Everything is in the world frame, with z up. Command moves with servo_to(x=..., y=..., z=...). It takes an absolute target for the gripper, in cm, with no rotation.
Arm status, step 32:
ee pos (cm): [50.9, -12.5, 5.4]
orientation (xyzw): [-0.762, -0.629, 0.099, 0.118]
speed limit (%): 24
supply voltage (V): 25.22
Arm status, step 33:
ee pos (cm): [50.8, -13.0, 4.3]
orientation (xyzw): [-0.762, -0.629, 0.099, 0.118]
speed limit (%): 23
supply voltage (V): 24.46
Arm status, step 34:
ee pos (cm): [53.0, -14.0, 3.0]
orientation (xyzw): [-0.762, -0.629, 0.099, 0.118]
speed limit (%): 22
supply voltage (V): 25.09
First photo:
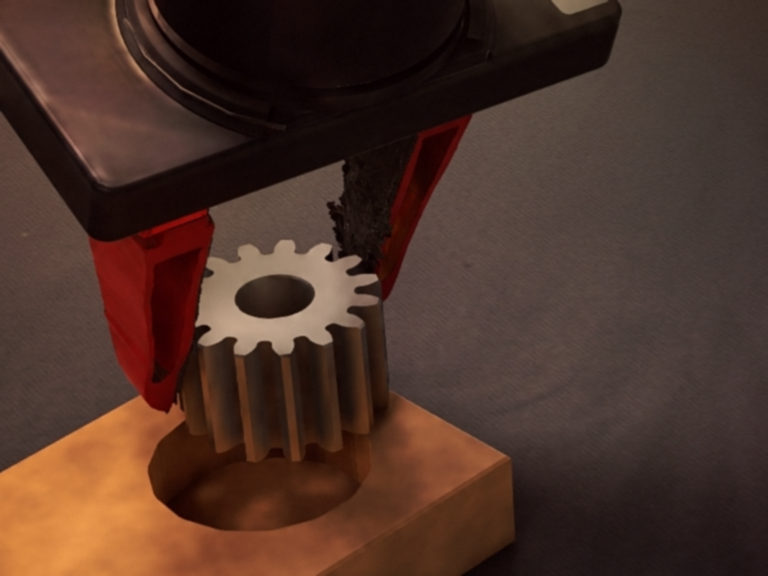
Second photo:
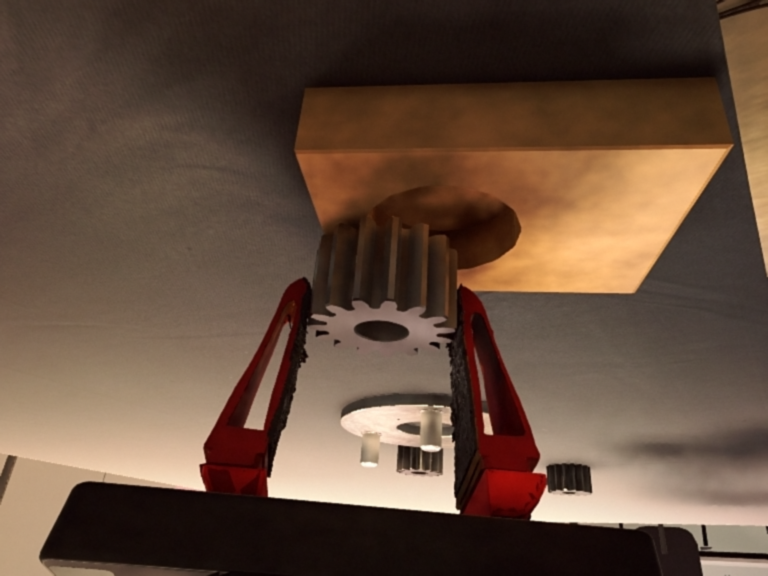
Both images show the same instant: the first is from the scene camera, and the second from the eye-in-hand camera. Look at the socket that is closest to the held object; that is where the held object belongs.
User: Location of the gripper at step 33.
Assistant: [50.8, -13.0, 4.3]
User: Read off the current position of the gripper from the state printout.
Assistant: [53.0, -14.0, 3.0]
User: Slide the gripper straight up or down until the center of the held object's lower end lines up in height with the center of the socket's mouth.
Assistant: servo_to(x=53.0, y=-14.0, z=2.9)
